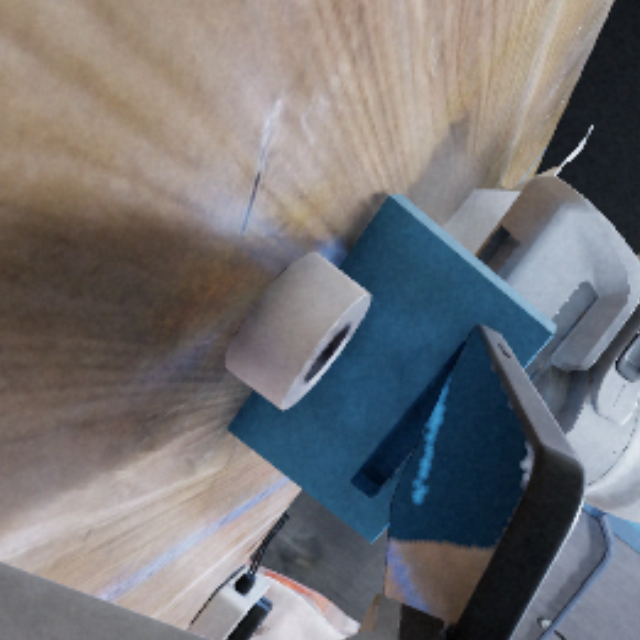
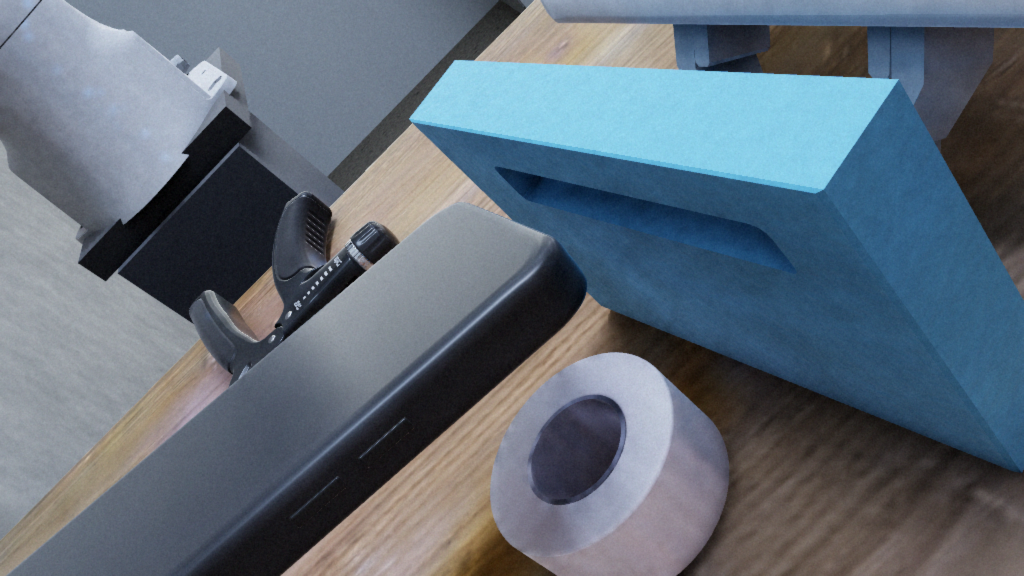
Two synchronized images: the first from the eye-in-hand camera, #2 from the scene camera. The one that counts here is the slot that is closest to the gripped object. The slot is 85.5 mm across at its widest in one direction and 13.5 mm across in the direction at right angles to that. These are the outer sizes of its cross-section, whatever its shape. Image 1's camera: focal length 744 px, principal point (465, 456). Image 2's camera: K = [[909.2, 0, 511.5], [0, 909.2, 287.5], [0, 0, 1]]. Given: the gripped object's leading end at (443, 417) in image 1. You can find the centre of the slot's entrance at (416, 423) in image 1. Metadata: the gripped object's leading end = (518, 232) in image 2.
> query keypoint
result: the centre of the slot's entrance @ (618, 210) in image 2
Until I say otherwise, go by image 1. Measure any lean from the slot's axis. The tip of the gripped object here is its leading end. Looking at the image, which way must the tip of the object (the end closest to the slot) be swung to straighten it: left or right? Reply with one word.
right
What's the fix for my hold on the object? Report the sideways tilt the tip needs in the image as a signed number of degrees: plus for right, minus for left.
13°
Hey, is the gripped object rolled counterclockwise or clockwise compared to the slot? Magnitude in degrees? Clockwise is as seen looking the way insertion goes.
Counterclockwise, 13°
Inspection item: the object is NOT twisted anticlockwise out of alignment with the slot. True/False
False
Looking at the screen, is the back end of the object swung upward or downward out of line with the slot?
upward
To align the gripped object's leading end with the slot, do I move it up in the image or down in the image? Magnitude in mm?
Down, 8 mm
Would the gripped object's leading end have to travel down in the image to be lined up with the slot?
Yes
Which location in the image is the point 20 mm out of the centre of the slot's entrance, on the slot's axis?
(405, 438)
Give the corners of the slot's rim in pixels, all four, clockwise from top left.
(465, 338), (490, 359), (372, 500), (349, 481)
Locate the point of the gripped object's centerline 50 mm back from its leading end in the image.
(448, 458)
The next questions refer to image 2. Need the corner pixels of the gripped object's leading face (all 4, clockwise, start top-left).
(461, 196), (560, 234), (597, 283), (489, 231)
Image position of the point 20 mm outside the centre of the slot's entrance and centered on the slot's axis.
(561, 290)
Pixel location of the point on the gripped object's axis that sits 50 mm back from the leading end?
(332, 391)
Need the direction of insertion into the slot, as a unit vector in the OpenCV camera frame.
[0.58, -0.80, 0.15]
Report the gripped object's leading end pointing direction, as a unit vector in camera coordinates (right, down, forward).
[0.75, -0.65, 0.10]
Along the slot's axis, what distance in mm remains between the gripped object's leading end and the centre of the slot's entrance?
14 mm
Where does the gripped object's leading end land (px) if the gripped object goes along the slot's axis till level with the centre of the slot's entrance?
(556, 180)
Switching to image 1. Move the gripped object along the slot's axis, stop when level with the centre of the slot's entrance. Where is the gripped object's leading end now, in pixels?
(449, 408)
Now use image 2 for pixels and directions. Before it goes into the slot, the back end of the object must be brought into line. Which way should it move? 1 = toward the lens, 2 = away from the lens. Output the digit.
1
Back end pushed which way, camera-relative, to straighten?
Toward the camera.
